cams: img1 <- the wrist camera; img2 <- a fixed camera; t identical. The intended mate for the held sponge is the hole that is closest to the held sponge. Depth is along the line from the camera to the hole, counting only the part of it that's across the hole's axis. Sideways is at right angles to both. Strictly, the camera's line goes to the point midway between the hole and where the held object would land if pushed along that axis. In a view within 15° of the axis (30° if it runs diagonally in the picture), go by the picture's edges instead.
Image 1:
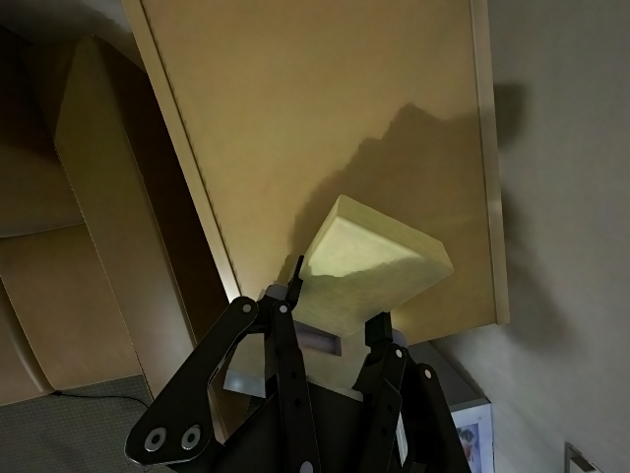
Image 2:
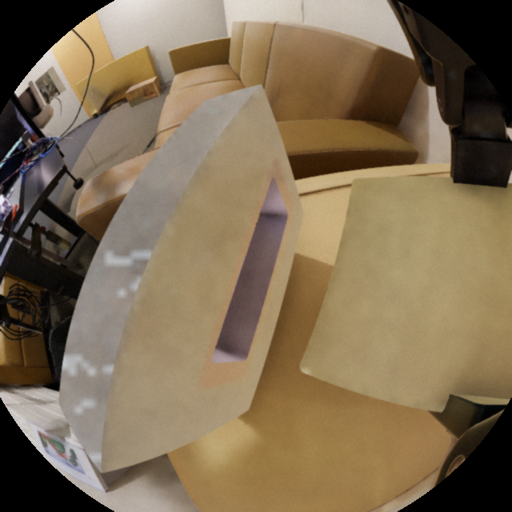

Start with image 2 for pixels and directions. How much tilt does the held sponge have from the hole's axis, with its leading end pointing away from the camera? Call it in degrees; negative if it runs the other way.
18
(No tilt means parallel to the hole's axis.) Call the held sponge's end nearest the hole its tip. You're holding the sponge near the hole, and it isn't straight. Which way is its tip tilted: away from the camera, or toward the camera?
away
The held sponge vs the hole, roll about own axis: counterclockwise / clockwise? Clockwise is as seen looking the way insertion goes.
Clockwise
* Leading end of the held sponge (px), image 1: [313, 314]
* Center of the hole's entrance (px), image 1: [307, 334]
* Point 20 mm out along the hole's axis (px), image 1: [313, 320]
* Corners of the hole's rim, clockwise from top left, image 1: [275, 313], [339, 330], [342, 357], [268, 337]
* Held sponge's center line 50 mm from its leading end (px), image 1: [338, 288]
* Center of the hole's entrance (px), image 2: [259, 270]
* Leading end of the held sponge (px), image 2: [343, 271]
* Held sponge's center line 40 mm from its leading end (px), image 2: [460, 286]
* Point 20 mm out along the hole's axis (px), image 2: [311, 278]
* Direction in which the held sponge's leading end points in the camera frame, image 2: [-0.73, -0.08, 0.68]
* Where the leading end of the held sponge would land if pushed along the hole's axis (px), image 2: [260, 259]
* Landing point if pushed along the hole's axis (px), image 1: [303, 335]
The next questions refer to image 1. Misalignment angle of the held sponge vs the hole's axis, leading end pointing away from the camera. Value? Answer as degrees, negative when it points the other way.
14
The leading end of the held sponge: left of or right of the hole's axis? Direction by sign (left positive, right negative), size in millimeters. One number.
2.4
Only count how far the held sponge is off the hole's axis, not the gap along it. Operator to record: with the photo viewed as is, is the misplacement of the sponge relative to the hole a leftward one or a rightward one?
Leftward
